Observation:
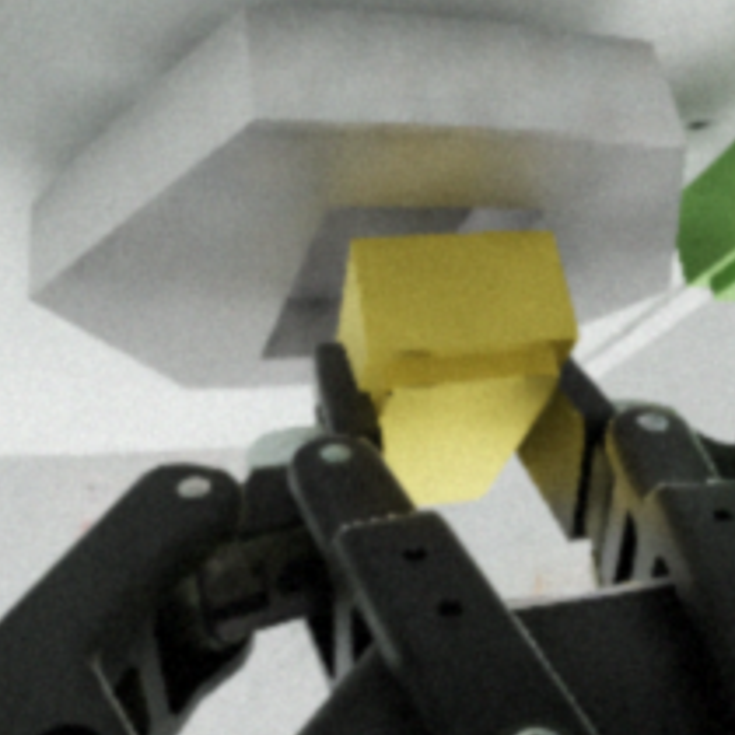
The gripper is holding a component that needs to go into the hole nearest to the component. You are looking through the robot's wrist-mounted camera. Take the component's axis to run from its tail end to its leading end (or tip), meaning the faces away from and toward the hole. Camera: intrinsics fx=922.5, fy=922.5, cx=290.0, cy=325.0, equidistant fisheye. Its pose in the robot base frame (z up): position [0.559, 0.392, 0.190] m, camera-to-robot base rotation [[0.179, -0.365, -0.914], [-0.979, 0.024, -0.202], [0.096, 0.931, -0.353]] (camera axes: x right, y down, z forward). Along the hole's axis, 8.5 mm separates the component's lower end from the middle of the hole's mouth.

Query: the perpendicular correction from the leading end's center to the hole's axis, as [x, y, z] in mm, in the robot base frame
[-2.3, 6.0, 0.0]
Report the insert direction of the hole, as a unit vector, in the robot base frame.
[0.00, 0.00, -1.00]
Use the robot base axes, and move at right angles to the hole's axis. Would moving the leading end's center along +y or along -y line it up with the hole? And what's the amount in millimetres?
+y, 6 mm
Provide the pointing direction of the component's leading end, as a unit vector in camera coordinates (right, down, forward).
[-0.09, -0.88, 0.48]
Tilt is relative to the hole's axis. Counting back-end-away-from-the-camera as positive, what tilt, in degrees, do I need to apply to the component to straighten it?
8 degrees
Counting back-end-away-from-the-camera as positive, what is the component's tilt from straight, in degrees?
-8 degrees
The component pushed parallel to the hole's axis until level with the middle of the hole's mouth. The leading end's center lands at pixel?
(417, 290)
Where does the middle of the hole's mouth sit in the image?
(382, 295)
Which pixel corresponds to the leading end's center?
(423, 332)
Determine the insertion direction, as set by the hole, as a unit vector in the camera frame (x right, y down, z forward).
[-0.10, -0.93, 0.35]
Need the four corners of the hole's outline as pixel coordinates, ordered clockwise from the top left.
(327, 206), (547, 209), (418, 354), (259, 359)
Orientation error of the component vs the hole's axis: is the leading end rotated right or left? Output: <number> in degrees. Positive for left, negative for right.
+1
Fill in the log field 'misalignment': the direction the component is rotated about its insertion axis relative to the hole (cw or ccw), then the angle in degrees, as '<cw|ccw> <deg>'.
ccw 8
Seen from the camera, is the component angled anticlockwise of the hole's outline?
Yes
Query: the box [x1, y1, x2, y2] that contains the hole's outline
[259, 206, 547, 359]
